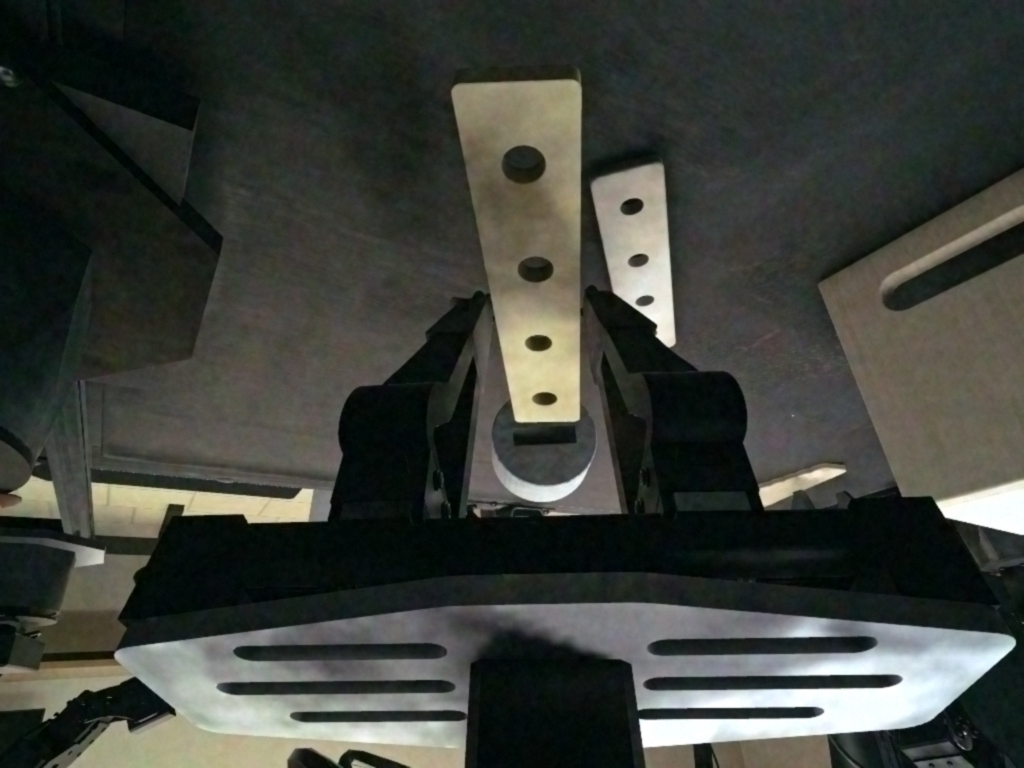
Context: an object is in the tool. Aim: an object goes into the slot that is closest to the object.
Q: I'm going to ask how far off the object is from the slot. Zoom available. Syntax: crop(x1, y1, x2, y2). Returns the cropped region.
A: crop(450, 280, 710, 540)
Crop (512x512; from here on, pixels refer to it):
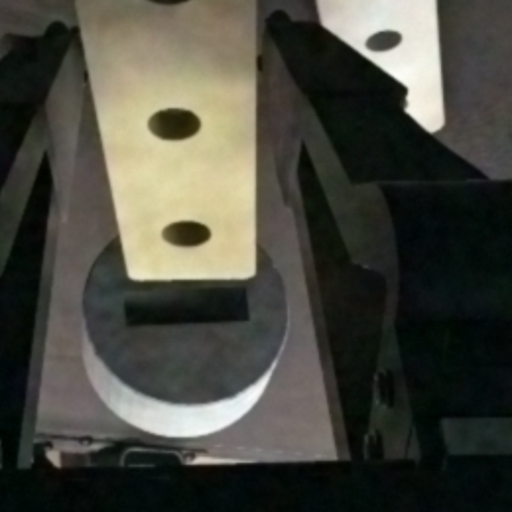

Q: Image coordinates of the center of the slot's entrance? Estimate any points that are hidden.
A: (186, 306)

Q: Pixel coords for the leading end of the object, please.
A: (192, 267)

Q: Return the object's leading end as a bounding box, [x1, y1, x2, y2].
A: [131, 253, 254, 282]

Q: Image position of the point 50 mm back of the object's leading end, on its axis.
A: (181, 130)

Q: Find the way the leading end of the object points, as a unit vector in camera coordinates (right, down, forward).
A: [0.09, 0.55, 0.83]

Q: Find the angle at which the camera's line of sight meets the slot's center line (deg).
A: 23 deg

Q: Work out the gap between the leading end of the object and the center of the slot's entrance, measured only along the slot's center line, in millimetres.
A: 31.0 mm

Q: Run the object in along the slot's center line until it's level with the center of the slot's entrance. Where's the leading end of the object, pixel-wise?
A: (180, 321)

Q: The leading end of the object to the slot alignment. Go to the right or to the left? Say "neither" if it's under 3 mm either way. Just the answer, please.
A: neither

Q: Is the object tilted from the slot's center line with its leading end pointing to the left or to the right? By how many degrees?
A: right, 8 deg

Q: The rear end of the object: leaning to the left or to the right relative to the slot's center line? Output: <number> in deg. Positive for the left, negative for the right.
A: 8

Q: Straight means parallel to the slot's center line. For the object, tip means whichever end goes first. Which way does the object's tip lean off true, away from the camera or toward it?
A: Toward

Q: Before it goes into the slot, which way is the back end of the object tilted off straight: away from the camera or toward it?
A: The back end is tilted 4° away from the camera.

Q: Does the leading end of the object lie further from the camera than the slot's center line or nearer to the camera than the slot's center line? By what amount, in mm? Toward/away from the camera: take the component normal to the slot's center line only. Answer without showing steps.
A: nearer, 4.2 mm

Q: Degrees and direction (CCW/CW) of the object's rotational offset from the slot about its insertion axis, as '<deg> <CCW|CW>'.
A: 4 CW
